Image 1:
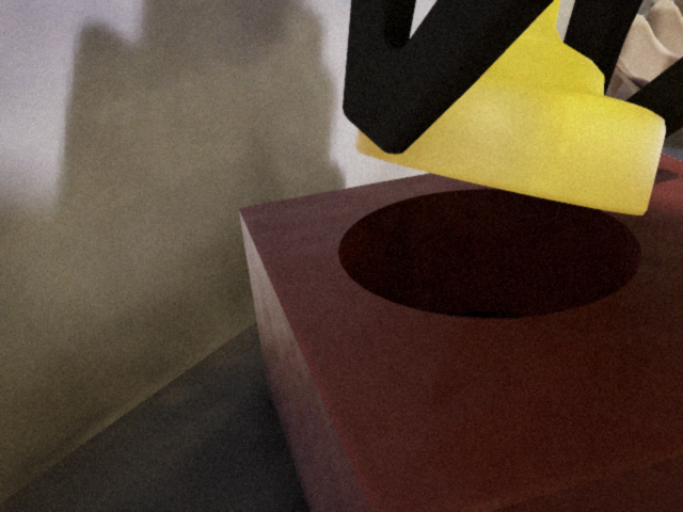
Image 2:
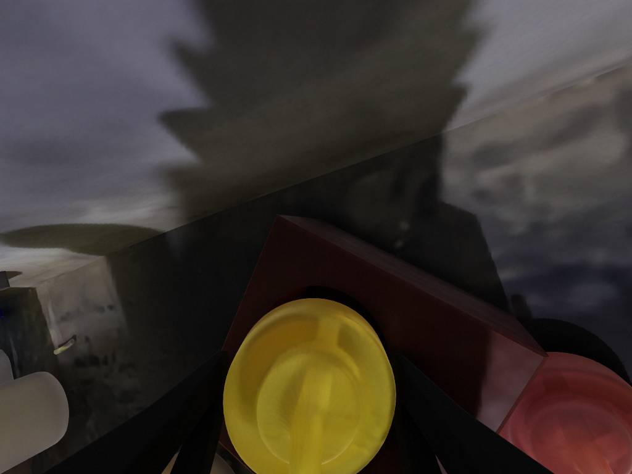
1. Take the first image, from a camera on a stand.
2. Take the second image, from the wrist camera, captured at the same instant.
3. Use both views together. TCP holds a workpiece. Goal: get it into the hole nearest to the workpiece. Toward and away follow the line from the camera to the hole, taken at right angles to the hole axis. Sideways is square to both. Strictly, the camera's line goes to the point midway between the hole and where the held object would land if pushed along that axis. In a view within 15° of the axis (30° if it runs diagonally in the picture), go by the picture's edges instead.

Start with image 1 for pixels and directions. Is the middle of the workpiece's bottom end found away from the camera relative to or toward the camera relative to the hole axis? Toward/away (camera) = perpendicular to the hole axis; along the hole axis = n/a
Away
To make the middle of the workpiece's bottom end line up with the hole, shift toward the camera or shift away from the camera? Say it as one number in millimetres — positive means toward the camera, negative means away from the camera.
1
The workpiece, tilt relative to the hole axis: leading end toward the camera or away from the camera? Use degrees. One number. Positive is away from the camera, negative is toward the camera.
-17
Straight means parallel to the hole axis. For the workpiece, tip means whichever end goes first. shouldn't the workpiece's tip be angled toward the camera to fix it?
no
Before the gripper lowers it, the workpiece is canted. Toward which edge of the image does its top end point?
Right
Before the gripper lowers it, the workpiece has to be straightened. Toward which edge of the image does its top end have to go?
Left
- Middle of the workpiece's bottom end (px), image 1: (493, 180)
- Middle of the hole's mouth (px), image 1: (483, 241)
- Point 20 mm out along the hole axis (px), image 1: (482, 142)
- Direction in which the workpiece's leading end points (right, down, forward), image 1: [-0.20, 0.96, 0.18]
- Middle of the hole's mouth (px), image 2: (317, 360)
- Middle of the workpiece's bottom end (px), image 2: (310, 376)
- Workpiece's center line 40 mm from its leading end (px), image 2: (305, 464)
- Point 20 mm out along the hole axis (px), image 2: (294, 383)
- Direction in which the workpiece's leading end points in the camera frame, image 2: [0.01, -0.02, 1.00]
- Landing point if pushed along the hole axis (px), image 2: (322, 362)
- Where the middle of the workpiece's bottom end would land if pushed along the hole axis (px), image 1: (493, 238)
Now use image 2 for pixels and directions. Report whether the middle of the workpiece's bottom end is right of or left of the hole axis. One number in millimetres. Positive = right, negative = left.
2
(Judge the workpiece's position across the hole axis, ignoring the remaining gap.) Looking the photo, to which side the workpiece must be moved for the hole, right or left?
Left
